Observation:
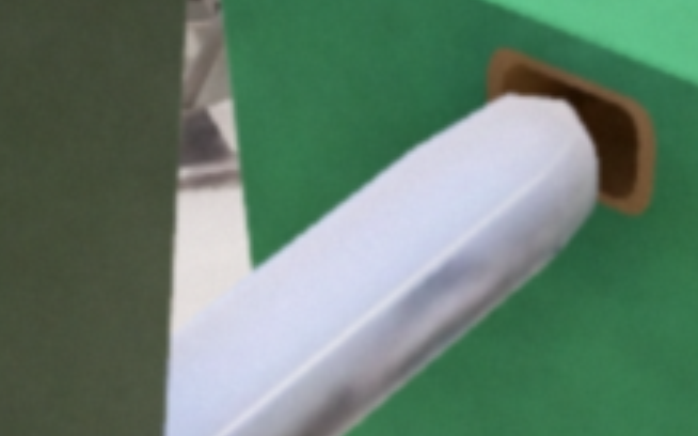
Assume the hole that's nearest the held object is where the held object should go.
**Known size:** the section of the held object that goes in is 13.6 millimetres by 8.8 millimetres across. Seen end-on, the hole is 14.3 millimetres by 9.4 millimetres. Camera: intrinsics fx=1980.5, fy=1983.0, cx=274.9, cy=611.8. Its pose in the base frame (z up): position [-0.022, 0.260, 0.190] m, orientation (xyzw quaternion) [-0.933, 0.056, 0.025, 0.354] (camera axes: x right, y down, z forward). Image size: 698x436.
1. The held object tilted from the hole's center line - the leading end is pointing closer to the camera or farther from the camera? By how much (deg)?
2° closer
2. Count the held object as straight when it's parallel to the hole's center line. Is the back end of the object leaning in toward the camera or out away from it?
away
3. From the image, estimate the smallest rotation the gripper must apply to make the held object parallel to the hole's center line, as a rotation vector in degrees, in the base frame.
[-1, 1, 1]
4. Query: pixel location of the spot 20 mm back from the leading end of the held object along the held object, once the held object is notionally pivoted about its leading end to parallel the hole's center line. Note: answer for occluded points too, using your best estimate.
(415, 254)
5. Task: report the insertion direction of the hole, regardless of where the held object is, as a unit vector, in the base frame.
[0.73, 0.68, 0.00]
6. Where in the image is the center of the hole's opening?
(568, 131)
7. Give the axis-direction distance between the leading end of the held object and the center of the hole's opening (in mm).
1
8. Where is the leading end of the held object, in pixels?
(566, 132)
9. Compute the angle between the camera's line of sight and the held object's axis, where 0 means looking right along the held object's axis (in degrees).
50
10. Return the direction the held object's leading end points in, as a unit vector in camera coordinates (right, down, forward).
[0.68, -0.60, 0.42]
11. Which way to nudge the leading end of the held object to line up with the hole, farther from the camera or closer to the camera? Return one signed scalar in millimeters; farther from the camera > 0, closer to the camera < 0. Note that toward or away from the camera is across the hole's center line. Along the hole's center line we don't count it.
1
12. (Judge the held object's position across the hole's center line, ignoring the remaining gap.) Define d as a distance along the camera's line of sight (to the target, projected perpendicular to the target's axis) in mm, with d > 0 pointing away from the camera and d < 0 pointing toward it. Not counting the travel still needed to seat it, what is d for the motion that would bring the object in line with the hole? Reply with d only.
1
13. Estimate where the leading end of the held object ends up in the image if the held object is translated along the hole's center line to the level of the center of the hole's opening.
(571, 128)
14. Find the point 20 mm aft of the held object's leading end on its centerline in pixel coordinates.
(412, 256)
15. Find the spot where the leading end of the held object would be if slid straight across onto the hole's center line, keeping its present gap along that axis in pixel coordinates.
(563, 135)
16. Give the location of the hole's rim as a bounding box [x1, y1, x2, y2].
[501, 63, 638, 199]
